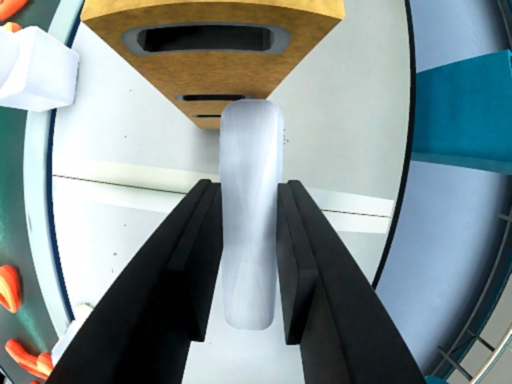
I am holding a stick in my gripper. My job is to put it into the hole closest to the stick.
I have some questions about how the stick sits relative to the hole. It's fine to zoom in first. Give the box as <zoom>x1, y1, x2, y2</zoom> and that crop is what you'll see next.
<zoom>110, 40, 380, 310</zoom>
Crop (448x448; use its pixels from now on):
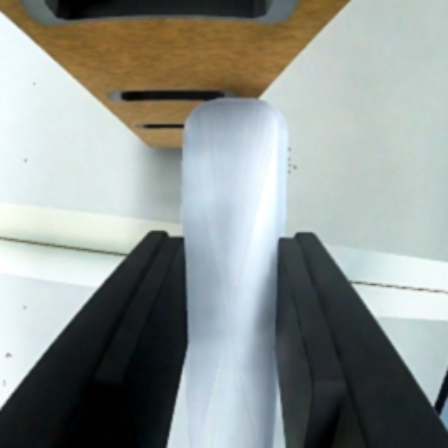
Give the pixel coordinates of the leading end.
[235, 99]
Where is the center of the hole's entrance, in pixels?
[172, 95]
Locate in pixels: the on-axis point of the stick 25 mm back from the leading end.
[233, 225]
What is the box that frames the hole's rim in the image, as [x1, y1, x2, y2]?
[118, 90, 225, 100]
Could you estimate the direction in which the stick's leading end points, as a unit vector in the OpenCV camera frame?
[0.02, -0.99, -0.16]
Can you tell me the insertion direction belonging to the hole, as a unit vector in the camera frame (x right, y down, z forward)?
[0.02, -0.98, -0.18]
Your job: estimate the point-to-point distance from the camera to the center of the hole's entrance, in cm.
7.9 cm
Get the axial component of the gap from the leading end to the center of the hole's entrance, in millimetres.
1.3
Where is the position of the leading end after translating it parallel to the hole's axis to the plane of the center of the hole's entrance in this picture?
[236, 92]
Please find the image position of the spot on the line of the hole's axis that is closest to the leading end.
[171, 101]
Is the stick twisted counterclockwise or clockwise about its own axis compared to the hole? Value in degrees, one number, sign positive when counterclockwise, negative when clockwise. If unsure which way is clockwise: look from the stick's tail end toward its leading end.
13.7
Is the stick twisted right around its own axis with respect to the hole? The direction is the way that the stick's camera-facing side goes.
No
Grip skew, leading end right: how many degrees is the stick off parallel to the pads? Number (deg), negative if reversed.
0.7
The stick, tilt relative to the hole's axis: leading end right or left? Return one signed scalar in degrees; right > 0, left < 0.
0.2
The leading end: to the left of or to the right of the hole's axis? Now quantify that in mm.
12.8 mm right
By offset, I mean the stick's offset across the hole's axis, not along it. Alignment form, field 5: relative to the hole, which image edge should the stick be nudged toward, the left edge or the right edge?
Left edge
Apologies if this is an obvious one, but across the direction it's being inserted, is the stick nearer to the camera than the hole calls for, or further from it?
nearer
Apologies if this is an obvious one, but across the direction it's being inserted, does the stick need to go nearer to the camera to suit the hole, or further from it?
further
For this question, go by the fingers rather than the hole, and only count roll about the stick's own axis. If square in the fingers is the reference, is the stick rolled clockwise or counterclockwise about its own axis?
Counterclockwise
